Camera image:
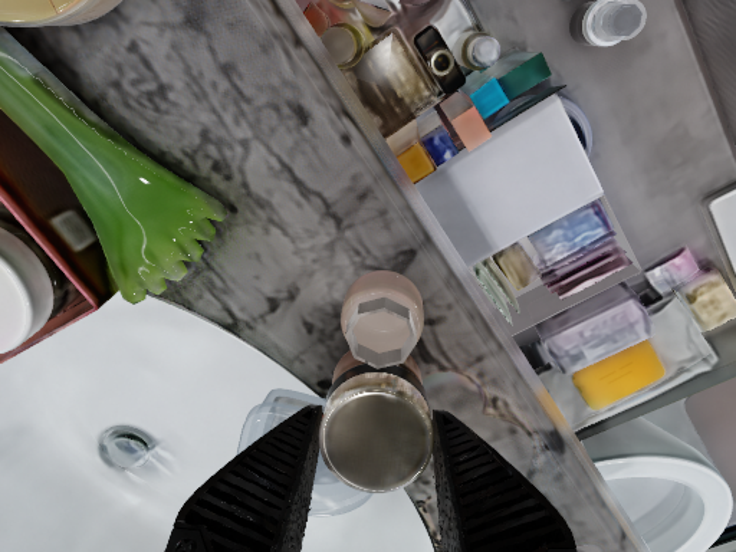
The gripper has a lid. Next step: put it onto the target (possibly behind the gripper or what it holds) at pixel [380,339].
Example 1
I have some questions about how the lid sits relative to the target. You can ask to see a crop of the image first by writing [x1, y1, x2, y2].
[250, 240, 520, 510]
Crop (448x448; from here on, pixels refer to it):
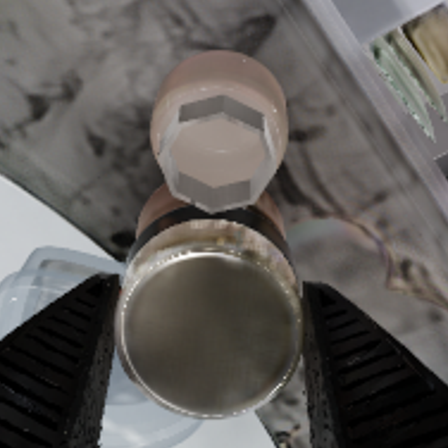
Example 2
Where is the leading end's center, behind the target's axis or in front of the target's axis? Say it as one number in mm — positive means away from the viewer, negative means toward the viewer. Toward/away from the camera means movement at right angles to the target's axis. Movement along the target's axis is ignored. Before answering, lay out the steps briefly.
Leading end at (210, 301), target at (216, 164)
Gap along the axis ≈ 46.7 mm
Pushed straight on, it lands at (218, 170)
Its miss has a component of 5.4 px away from the viewer
Scale that way ≈ 3.49 px/mm
Offset = 5.4 / 3.49 = 1.5 mm
So: 1.5
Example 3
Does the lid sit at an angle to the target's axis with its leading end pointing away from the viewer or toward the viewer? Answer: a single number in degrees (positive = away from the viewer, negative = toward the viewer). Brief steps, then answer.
Leading end at (210, 301)
10 mm back along its center line: (208, 326)
If it were straight, that would be at (207, 339)
The difference has a component of 11.2 px toward the viewer
At about 4.22 px/mm, that's 11.2 / 4.22 = 2.7 mm
Its rear end leans asin(2.7 / 10) = 16° that way, so its leading end points away from the viewer
So: 16
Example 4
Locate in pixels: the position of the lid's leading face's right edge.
(299, 308)
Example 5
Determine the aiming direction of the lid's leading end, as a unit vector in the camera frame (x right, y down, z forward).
[0.04, -0.17, 0.98]
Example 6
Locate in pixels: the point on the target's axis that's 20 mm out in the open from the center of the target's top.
(213, 213)
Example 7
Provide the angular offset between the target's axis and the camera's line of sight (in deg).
32 deg
